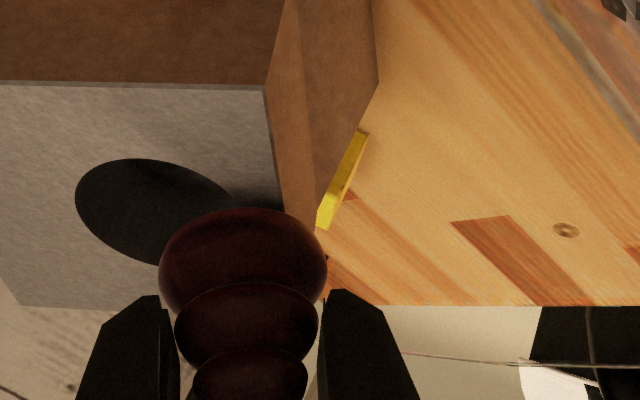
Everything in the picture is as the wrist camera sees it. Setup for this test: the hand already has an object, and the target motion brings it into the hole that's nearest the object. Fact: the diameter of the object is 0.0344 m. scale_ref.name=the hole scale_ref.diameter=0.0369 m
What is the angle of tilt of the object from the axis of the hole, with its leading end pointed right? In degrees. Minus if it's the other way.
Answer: -13
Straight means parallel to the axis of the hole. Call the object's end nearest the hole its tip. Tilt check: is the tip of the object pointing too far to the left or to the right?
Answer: left
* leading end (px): [241, 246]
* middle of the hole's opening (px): [161, 218]
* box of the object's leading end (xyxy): [168, 201, 313, 284]
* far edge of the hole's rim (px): [153, 265]
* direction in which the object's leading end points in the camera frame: [-0.12, -0.78, 0.61]
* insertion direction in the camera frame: [0.10, -0.76, 0.64]
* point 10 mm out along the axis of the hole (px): [149, 256]
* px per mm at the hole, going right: 4.8
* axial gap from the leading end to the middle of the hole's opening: 3.3 mm
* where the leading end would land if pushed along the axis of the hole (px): [244, 233]
